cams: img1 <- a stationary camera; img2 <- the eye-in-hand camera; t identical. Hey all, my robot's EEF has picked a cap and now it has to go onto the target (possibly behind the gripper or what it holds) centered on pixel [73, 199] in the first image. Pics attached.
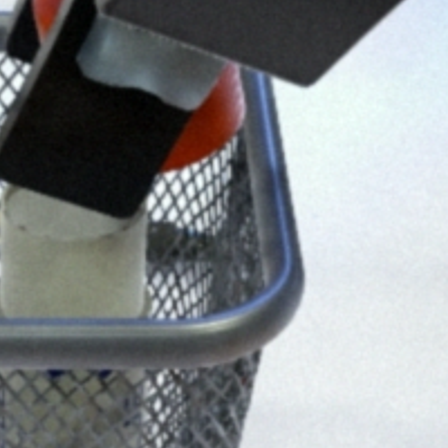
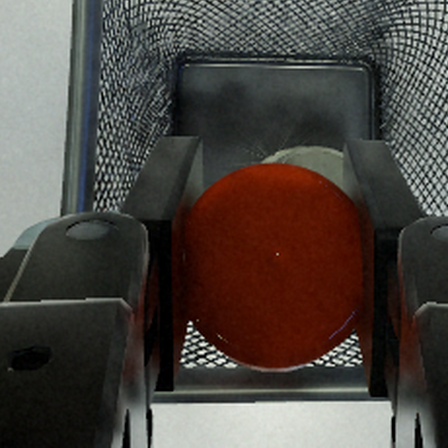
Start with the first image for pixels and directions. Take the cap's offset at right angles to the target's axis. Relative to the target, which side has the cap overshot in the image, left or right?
Right
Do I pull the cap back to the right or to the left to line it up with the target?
left
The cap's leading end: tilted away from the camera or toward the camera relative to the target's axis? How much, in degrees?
away, 6°
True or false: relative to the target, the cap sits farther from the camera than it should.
False
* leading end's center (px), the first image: (153, 120)
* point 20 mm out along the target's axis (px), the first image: (74, 89)
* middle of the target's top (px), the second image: (317, 207)
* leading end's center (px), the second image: (273, 280)
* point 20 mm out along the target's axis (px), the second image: (337, 207)
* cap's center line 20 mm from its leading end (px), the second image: (274, 263)
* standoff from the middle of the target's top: 20.9 mm
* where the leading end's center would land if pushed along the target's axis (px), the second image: (261, 271)
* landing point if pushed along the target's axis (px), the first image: (149, 238)
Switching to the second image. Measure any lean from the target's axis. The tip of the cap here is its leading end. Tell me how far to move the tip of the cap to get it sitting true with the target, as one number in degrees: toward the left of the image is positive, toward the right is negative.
5°
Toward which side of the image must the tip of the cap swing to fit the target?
Left
